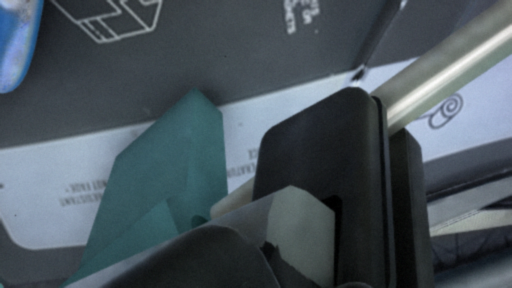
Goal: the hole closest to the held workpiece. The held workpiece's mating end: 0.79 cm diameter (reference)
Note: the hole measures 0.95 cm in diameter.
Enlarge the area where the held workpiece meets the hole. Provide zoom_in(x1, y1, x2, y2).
zoom_in(170, 180, 270, 280)
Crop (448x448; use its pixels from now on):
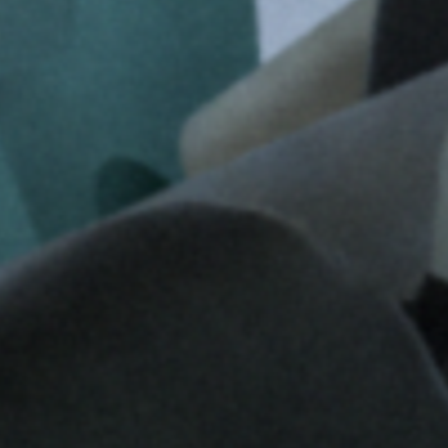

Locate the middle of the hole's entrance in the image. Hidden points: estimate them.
[174, 250]

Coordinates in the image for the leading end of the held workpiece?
[231, 202]

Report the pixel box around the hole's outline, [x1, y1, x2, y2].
[94, 157, 251, 346]

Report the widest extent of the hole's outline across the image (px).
227

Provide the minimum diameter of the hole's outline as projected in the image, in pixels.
94

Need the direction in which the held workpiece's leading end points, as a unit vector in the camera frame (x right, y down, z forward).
[-0.76, 0.56, 0.33]

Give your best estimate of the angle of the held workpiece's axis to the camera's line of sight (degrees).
64

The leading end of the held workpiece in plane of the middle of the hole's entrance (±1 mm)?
no

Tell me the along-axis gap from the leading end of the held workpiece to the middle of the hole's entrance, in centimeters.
0.32

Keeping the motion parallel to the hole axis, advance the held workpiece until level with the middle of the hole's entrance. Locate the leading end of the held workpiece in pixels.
[175, 246]

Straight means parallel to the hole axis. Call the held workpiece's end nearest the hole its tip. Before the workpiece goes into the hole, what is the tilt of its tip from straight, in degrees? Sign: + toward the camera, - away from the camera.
-4°

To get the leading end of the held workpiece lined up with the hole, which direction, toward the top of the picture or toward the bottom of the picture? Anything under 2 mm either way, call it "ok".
ok
